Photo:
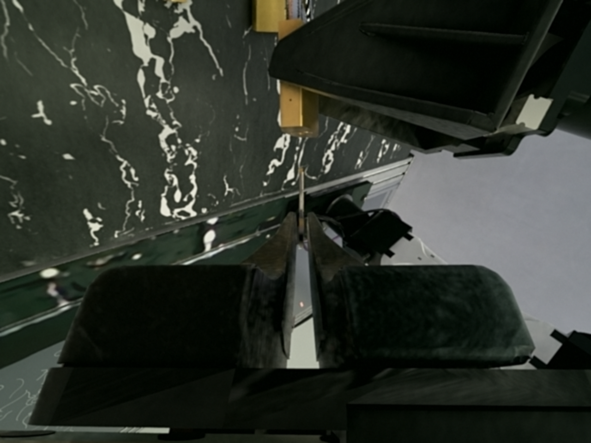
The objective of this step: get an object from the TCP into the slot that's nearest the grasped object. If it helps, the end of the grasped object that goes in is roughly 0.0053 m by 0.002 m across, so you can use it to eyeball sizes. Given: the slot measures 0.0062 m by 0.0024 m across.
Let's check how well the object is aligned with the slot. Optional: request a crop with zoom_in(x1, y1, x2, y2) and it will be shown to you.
zoom_in(210, 120, 360, 270)
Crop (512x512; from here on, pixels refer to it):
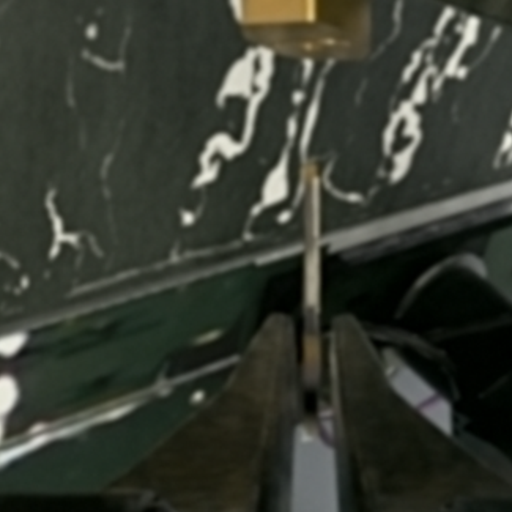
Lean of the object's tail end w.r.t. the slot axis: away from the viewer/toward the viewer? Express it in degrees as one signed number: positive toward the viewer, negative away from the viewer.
0
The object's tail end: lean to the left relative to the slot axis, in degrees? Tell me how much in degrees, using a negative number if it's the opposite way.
0
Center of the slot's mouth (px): x=311, y=46
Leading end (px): x=310, y=164
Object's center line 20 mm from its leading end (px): x=311, y=298
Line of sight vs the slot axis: 84°
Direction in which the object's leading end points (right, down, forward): [-0.01, -0.98, -0.21]
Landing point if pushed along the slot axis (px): x=308, y=46
